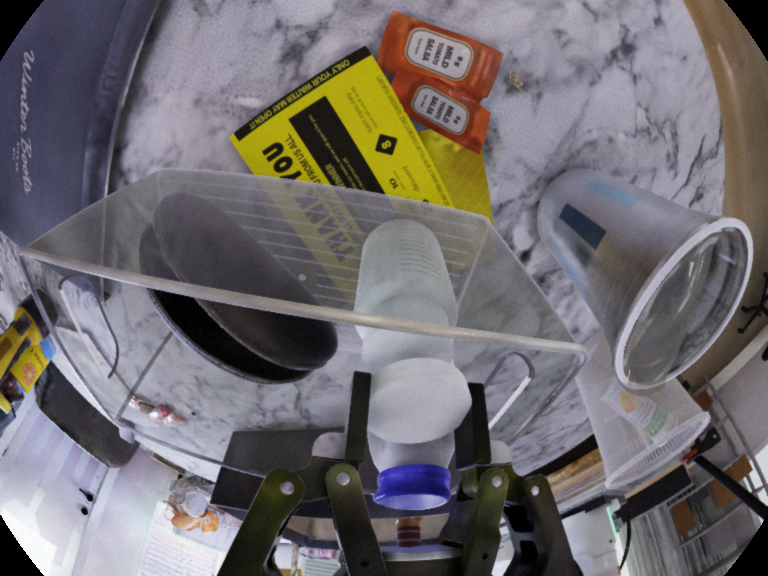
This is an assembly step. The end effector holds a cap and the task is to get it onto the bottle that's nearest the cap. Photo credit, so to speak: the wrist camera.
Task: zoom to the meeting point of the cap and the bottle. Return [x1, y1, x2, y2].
[290, 290, 490, 490]
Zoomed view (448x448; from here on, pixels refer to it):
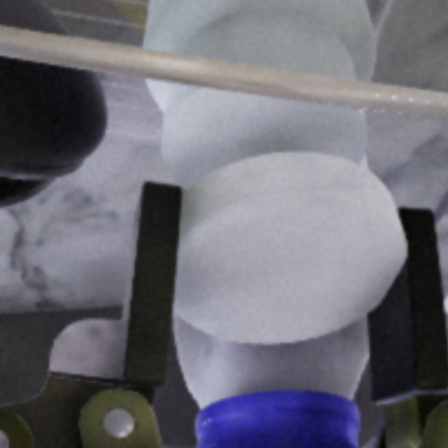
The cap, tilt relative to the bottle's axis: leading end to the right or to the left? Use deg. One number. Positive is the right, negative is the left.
-3.3
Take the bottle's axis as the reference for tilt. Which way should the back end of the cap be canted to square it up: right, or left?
It should be canted left.
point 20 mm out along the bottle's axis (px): (270, 231)
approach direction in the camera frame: [0.01, -0.56, 0.83]
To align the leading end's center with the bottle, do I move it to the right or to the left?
left
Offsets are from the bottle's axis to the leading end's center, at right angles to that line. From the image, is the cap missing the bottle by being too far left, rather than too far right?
No
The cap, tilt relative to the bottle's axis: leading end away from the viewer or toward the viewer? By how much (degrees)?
4.7° away
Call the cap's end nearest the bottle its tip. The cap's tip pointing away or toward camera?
away
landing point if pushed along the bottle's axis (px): (276, 192)
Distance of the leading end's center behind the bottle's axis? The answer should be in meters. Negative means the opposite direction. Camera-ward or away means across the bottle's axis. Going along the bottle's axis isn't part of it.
0.014
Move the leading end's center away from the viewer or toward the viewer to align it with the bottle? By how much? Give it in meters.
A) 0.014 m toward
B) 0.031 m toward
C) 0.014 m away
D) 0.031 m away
A
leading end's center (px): (280, 237)
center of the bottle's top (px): (264, 149)
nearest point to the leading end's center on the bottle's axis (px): (267, 195)
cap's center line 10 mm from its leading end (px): (286, 276)
